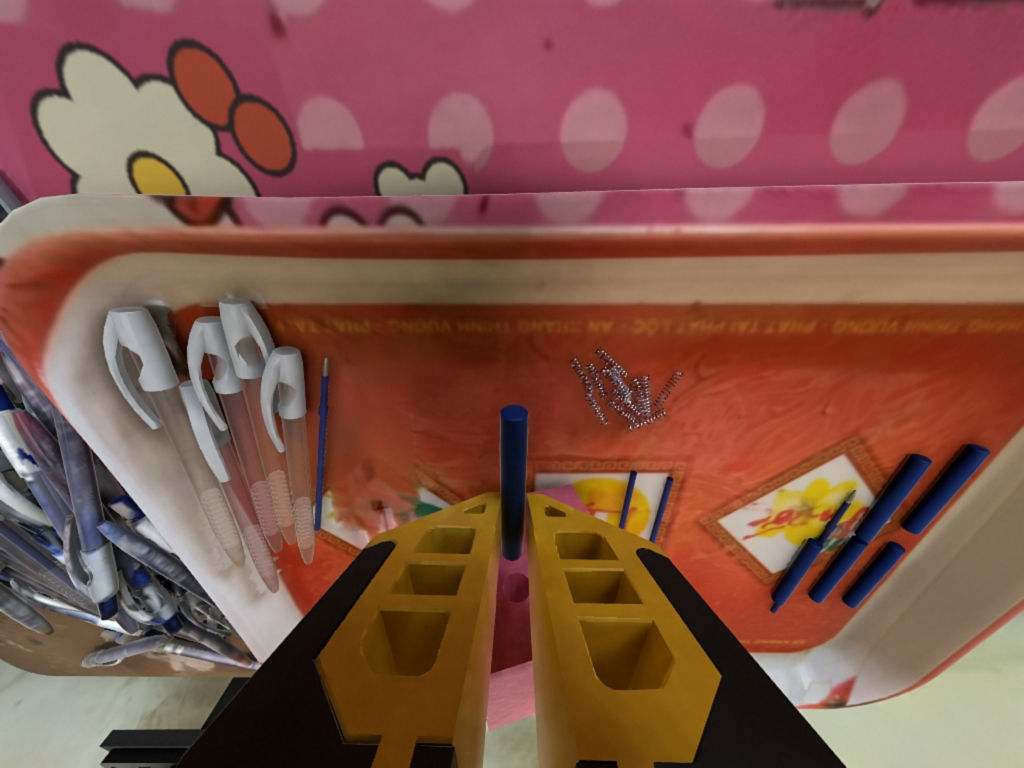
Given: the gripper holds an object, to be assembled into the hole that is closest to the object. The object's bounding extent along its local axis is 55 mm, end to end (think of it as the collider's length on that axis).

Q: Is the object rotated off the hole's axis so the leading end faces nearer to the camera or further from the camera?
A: further
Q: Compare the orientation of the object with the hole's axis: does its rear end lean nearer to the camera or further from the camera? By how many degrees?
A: 4° nearer
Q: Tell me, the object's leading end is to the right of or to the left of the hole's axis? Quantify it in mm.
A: 1.9 mm left
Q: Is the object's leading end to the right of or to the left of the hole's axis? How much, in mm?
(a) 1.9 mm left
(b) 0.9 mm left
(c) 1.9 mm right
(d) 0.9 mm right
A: a
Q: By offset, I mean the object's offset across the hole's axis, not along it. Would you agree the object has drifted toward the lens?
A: Yes
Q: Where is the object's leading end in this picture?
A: (512, 551)
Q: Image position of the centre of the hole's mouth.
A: (516, 587)
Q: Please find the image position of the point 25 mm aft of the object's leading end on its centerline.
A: (512, 498)
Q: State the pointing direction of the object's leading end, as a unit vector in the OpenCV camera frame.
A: [-0.01, 0.86, 0.51]
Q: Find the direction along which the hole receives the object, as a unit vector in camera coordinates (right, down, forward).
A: [-0.01, 0.89, 0.45]
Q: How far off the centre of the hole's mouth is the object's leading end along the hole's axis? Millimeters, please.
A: 24.2 mm
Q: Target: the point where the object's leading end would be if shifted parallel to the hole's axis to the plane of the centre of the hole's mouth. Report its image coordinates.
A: (511, 595)
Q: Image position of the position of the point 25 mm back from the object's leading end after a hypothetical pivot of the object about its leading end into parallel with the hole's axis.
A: (512, 493)
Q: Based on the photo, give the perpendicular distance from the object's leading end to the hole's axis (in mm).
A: 3.4
